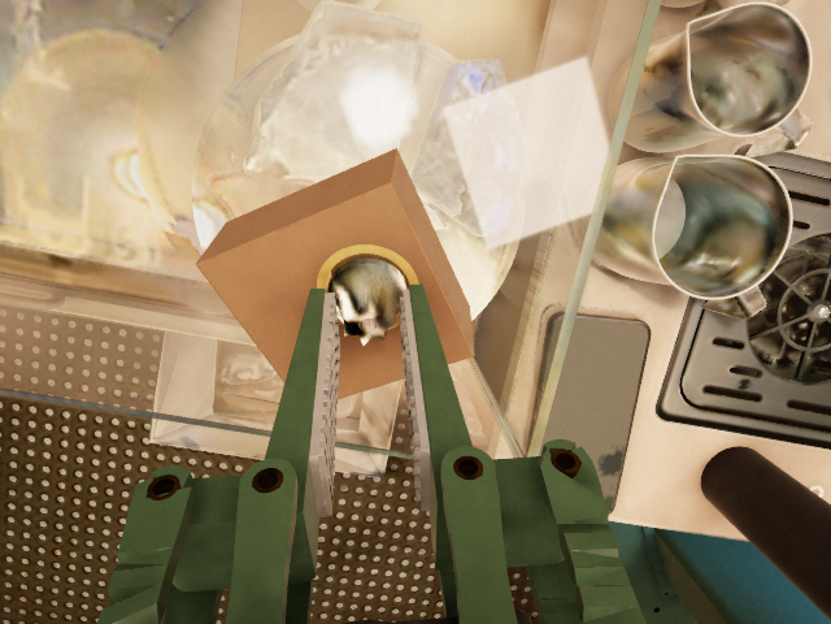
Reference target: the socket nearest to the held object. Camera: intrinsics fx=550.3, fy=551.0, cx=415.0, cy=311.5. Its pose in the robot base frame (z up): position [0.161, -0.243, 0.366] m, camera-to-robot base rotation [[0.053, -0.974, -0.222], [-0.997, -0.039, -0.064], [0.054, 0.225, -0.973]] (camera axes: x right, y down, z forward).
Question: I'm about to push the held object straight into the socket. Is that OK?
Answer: Not yet. Tilt the held object's back end 7 deg left and 3 deg closer to the camera, pivoting on its leading end. Shift the held object 2 mm farther from the camera. Then push it straight in.
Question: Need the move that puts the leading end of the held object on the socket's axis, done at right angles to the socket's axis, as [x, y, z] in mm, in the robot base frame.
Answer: [-1.6, 0.0, -0.6]
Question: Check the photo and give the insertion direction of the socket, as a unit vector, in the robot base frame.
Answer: [0.37, -0.06, -0.93]
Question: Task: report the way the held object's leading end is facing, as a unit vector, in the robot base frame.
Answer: [0.43, 0.06, -0.90]
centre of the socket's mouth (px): (368, 290)
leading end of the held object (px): (367, 291)
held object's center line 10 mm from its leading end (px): (367, 309)
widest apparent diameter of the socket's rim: 84 px
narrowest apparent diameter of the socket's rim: 71 px
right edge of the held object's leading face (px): (406, 295)
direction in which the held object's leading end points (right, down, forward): [-0.08, -0.62, 0.78]
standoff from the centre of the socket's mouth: 3 mm
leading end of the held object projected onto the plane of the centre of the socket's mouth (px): (368, 286)
